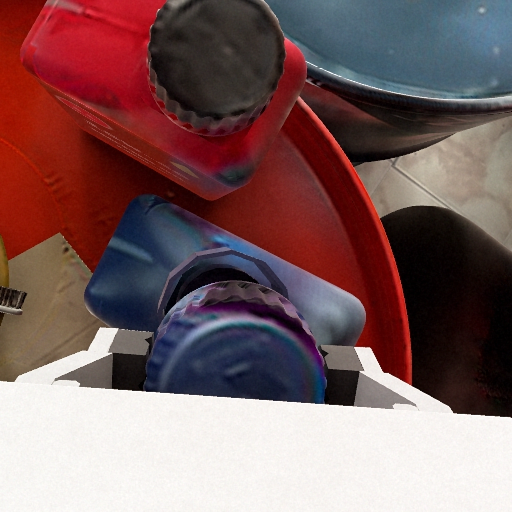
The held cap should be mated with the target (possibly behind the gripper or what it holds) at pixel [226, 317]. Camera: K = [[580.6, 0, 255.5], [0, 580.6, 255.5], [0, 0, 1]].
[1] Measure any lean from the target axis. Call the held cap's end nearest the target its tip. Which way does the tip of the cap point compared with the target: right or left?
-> Right
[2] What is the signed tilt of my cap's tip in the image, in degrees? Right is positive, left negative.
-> 5°
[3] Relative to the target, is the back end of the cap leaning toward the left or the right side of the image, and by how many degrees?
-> Toward the left side, 5 degrees
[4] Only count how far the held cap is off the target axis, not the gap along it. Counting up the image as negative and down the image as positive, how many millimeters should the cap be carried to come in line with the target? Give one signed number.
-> -11.2 mm
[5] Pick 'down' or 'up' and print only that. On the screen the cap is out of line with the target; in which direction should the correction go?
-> up
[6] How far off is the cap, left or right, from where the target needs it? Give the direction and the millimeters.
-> 0.9 mm right
